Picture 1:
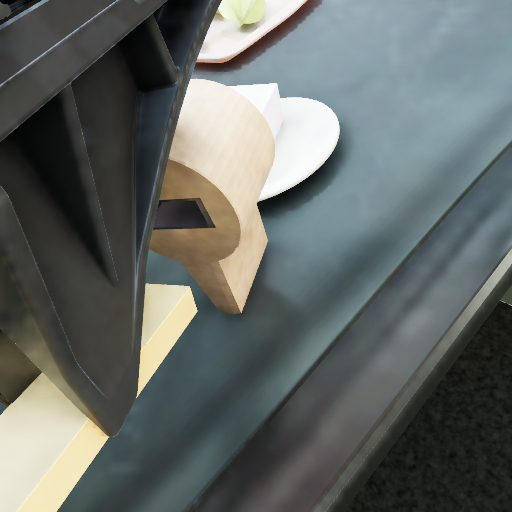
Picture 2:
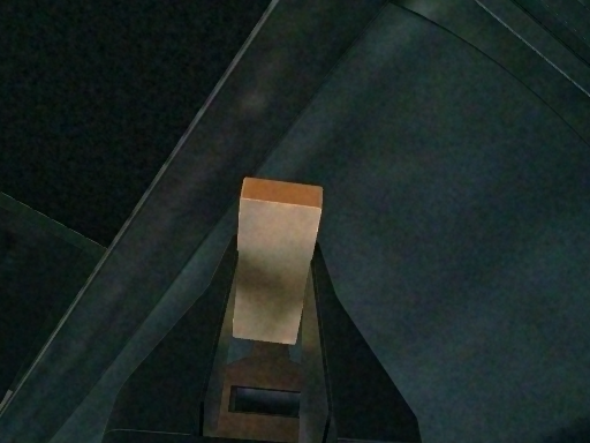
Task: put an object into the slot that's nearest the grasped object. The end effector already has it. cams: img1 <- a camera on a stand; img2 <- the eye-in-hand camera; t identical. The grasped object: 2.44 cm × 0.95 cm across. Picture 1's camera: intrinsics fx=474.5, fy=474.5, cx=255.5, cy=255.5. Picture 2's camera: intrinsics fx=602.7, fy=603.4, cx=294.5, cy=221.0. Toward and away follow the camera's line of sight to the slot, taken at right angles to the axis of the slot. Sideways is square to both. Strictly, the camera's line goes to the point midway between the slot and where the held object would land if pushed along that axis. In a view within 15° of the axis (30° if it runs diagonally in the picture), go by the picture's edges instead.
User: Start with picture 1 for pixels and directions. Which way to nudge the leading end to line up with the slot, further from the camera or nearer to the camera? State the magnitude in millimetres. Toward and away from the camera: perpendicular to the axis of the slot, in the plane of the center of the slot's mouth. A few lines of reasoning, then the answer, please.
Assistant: Picture 1: leading end at (162,295), slot at (169,214)
Picture 2: leading end at (265,330), slot at (269,401)
Let g be the gap along the axis, d the offset away from picture 1's camera, and s the offset to the right in picture 1
s ≈ 10.6 mm
In picture 1 it looks 24.2 mm out along the axis: 0.8 g + 0.6 d - 0.02 s = 24.2
In picture 2 it looks -5.7 mm across the axis (right is positive): 0.64 d - 0.77 s = -5.7
Solving: g = 27.6 mm, d = 3.8 mm
So: Nearer, 3.8 mm
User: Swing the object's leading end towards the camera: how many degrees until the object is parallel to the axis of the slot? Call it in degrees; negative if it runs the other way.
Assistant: 13
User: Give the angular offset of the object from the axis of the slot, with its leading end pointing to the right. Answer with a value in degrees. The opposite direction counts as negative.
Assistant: 10
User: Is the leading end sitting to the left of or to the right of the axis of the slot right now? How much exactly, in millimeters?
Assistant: Right, 10.6 mm
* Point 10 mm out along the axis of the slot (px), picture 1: (157,235)
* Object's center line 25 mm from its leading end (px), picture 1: (118,348)
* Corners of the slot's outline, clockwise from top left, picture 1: (130,204), (195,200), (209,225), (146,227)
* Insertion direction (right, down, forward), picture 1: [0.28, -0.75, 0.60]
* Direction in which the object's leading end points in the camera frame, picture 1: [0.34, -0.53, 0.77]
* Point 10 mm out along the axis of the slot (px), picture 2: (271,383)
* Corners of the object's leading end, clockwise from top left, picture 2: (235,316), (297,324), (295,344), (232,337)
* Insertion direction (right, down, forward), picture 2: [-0.13, 0.86, 0.50]
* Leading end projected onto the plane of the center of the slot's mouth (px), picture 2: (258,381)
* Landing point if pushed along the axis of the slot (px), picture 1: (193,234)
